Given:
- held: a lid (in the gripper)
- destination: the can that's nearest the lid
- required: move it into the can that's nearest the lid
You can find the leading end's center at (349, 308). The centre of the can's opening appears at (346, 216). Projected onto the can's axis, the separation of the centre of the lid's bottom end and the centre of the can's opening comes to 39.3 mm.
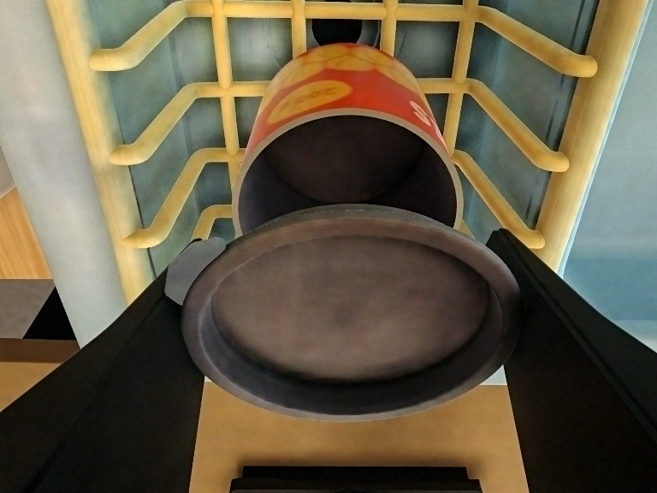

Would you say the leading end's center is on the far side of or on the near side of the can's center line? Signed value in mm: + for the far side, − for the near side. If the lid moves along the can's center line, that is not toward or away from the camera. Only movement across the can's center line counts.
-2.9
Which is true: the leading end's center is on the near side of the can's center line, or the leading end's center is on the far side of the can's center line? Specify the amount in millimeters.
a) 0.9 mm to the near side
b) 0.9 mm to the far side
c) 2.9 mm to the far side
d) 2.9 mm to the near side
d
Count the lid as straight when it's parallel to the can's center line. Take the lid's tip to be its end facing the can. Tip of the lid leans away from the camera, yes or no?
No
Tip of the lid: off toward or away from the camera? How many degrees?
Toward, 8°
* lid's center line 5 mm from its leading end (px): (350, 328)
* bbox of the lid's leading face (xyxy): [208, 203, 491, 381]
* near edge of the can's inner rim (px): (341, 112)
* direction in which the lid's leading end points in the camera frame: [-0.01, -0.70, 0.71]
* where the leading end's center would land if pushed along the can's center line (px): (344, 207)
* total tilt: 8°
